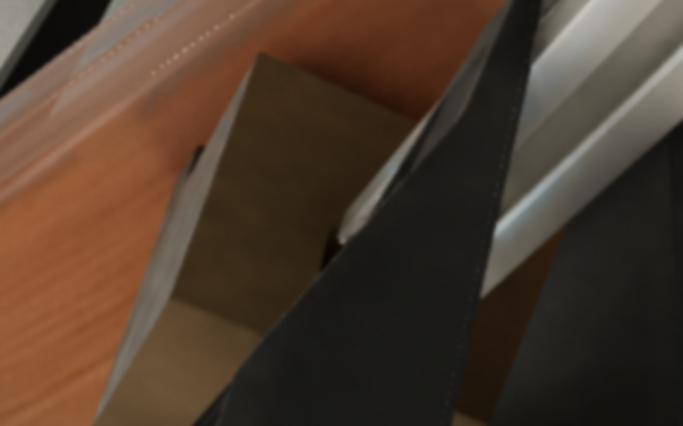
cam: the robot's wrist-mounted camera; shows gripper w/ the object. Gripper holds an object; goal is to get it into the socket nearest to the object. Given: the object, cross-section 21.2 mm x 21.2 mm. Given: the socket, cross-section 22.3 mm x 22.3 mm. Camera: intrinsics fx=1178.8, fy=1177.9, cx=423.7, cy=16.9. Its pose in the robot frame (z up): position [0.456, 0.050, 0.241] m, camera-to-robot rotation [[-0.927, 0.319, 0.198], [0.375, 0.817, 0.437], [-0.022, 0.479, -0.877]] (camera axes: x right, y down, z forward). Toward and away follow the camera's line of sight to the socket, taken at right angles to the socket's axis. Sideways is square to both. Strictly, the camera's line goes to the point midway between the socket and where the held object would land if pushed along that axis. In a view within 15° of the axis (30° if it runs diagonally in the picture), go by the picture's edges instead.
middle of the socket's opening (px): (374, 293)
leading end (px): (384, 278)
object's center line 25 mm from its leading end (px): (446, 213)
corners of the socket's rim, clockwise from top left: (330, 224), (434, 268), (419, 365), (307, 319)
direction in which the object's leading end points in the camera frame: [-0.43, 0.58, 0.69]
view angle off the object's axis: 36 deg
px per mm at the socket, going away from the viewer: 4.1
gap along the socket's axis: 8.3 mm
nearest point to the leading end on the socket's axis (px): (393, 269)
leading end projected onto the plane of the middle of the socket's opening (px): (365, 302)
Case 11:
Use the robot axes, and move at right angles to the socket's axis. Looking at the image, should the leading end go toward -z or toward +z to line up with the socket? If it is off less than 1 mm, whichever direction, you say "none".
-z
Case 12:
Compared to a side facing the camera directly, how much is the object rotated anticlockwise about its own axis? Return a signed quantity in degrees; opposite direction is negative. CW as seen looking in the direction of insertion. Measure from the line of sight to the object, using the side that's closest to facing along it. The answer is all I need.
24
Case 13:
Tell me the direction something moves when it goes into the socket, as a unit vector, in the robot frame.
[0.74, 0.64, -0.20]
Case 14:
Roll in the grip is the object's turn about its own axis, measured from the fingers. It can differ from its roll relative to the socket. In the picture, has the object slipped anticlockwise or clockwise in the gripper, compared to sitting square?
clockwise
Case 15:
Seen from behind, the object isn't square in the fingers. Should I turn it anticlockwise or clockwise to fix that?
anticlockwise
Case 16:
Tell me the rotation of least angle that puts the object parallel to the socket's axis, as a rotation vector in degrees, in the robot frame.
[5, -5, 0]
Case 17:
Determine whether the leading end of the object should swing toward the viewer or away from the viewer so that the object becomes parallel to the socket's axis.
toward
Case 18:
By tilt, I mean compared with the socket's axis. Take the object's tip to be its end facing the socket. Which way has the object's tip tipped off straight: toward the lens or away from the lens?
Away from the lens, by 6°.
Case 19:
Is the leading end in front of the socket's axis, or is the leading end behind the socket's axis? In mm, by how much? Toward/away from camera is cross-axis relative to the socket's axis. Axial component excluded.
in front, 3.0 mm
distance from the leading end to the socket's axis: 3.1 mm
